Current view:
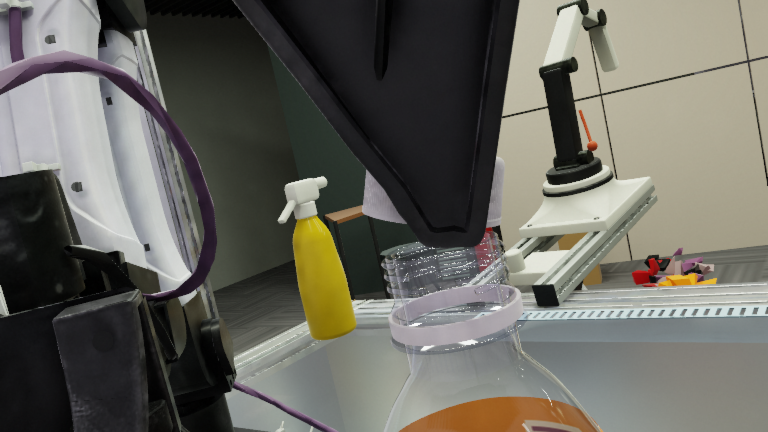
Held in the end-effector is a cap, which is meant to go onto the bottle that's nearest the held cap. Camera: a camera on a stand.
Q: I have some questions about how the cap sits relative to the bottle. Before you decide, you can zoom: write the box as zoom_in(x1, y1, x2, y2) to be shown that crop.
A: zoom_in(350, 150, 560, 360)
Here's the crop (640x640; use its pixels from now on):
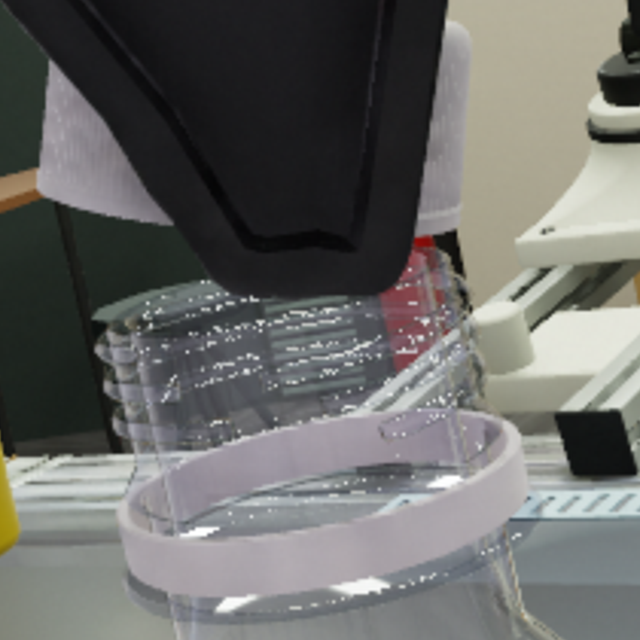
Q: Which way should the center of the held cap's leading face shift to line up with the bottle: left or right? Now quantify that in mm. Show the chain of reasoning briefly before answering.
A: Bottom at (246, 202), bottle at (269, 291)
Gap along the axis ≈ 6.6 mm
Pushed straight on, it lands at (266, 291)
Its miss has a component of 3.0 px left
Scale that way ≈ 13.93 px/mm
Offset = 3.0 / 13.93 = 0.2 mm
=> Right, 0.2 mm
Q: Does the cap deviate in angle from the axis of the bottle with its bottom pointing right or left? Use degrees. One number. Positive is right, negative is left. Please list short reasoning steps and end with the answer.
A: Bottom at (246, 202)
10 mm back along its center line: (258, 63)
If it were straight, that would be at (217, 66)
The difference has a component of 41.4 px right
At about 14.13 px/mm, that's 41.4 / 14.13 = 2.9 mm
Its tail end leans asin(2.9 / 10) = 17° that way, so its bottom points left
=> -17
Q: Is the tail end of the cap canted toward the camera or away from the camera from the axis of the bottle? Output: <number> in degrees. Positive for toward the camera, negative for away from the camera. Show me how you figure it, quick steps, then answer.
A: If it were straight, the cap would be seen about 83° from end-on
It's seen about 82° from end-on
Its tail end leans 83 - 82 = 1° toward the camera, so its bottom points away from the camera
=> 1
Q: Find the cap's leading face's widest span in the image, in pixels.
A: 425 px
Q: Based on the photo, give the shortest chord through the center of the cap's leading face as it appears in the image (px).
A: 57 px
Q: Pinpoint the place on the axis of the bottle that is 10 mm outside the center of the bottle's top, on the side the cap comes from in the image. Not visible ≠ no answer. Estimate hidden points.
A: (239, 155)
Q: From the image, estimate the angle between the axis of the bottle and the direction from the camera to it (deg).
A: 80°
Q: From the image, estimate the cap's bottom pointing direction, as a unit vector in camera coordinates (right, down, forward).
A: [-0.07, 0.99, 0.14]
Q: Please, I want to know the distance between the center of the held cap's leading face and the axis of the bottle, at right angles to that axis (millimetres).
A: 0.2 mm
